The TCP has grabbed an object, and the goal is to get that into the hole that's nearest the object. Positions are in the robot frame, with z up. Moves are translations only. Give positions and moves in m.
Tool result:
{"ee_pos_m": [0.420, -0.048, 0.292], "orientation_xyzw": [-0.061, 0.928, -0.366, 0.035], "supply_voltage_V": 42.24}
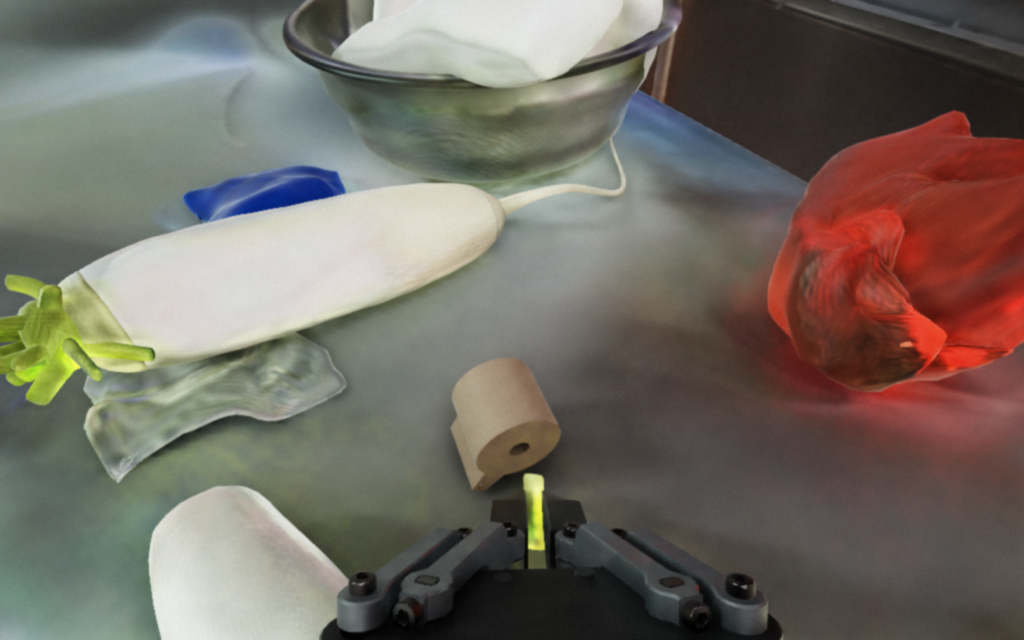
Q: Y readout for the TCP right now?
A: -0.048

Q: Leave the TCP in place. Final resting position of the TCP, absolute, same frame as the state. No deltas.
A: [0.420, -0.048, 0.292]
